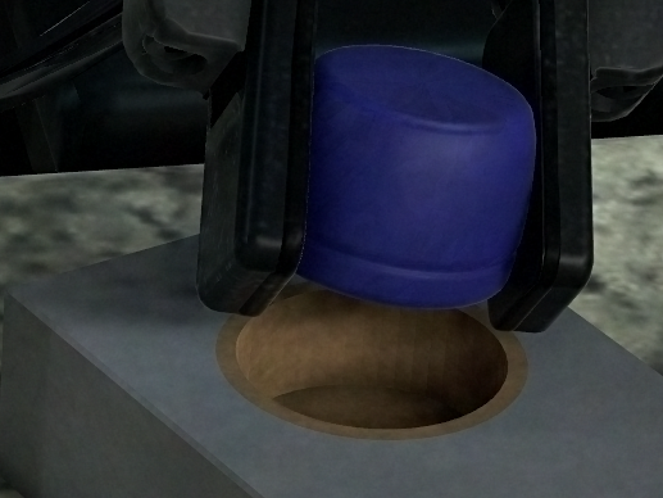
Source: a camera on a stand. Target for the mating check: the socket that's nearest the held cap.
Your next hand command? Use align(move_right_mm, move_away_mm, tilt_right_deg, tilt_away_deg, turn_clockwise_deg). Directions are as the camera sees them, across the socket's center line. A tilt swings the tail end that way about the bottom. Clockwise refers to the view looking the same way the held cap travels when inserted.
align(-0.1, 0.2, -7, -7, 0)

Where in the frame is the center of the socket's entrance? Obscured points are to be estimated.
(372, 356)

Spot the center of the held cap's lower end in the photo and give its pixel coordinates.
(381, 262)

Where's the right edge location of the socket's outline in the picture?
(509, 368)

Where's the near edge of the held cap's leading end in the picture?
(378, 312)

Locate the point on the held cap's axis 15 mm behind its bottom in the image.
(406, 147)

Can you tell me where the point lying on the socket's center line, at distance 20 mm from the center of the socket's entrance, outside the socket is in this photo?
(384, 211)

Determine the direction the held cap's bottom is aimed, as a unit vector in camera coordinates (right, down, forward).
[-0.18, 0.90, 0.40]

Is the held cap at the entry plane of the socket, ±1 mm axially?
No

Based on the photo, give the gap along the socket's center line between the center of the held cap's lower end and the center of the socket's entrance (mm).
13 mm

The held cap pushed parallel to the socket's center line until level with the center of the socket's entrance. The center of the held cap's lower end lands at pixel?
(372, 357)
